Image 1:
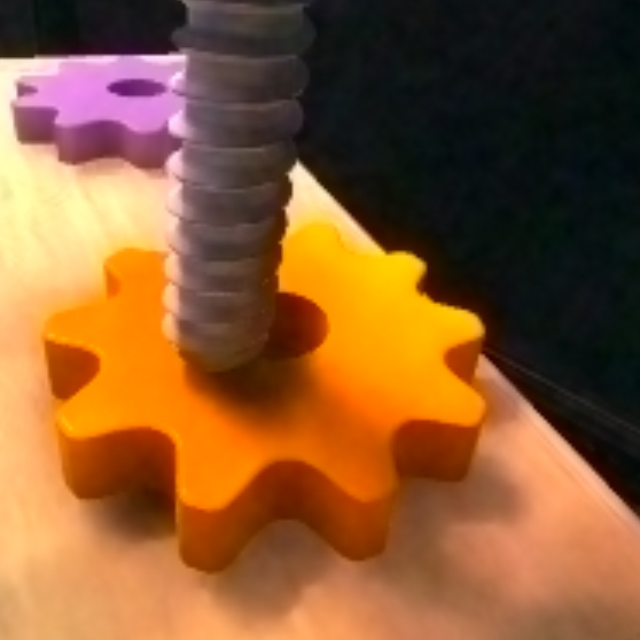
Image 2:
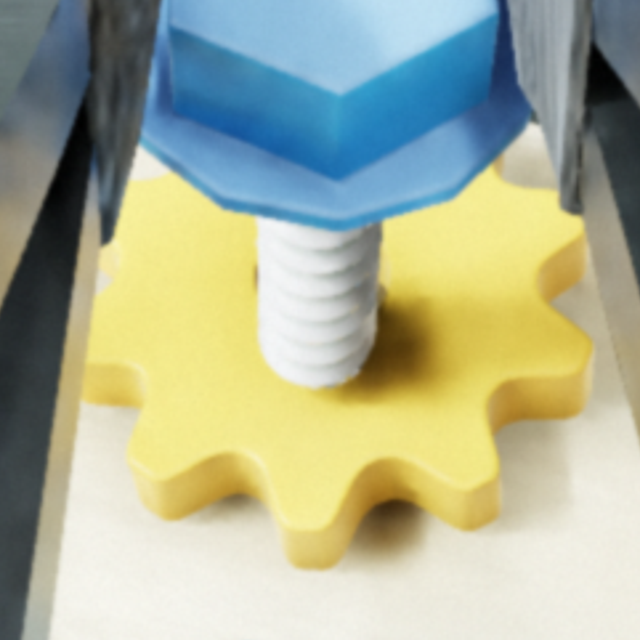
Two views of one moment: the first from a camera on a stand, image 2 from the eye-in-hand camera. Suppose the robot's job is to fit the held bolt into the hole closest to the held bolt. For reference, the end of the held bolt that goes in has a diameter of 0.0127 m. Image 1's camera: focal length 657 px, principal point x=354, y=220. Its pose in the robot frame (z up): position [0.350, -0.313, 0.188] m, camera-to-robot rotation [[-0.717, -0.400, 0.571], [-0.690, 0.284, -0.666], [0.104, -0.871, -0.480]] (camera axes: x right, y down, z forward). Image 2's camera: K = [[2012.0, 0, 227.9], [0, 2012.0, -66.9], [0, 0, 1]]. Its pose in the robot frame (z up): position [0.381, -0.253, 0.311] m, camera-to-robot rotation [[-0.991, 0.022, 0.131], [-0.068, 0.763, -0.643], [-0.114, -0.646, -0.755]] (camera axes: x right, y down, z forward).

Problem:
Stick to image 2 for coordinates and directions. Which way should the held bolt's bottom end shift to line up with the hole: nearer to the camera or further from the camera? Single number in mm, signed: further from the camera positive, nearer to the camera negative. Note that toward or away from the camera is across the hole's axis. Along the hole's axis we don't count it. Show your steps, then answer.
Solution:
Image 2: bottom at x=317, y=337, hole at x=322, y=273
Image 1: bottom at x=222, y=337, hole at x=275, y=322
Let g be the gap along the axis, d the offset away from image 2's camera, and s the offset to the right in image 2
s ≈ -1.5 mm
In image 2 it looks -5.9 mm out along the axis: 0.52 g + 0.86 d + 0.01 s = -5.9
In image 1 it looks -2.0 mm out along the axis: 0.79 g + 0.49 d - 0.38 s = -2.0
Solving: g = 1.6 mm, d = -7.8 mm
Answer: 7.8
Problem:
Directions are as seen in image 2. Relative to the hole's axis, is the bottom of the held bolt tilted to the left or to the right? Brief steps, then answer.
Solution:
Bottom at x=317, y=337
30 mm back along its center line: x=321, y=161
If it were straight, that would be at x=288, y=162
The difference has a component of 32.9 px to the right
At about 11.74 px/mm, that's 32.9 / 11.74 = 2.8 mm
Its upper end leans asin(2.8 / 30) = 5° that way, so its bottom points to the left
Answer: left
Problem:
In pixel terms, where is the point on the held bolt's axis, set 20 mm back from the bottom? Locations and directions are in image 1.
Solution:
x=236, y=188
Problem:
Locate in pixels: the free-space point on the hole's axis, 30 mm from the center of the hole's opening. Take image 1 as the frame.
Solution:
x=289, y=88
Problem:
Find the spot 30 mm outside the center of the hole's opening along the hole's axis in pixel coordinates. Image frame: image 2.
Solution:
x=295, y=97
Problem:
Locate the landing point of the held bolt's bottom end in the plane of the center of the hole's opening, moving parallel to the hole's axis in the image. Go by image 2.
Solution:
x=318, y=345
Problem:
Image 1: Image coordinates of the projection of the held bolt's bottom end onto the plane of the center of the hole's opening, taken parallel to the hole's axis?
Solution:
x=221, y=348
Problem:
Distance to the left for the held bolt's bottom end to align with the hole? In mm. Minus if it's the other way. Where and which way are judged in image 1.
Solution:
-6.2
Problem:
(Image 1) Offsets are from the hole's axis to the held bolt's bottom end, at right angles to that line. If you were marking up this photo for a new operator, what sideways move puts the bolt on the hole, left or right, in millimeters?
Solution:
Right, 6.2 mm
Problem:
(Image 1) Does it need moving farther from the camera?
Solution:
Yes.
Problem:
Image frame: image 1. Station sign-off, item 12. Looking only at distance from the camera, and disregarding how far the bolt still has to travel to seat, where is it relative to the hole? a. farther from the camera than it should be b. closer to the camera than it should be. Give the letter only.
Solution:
b
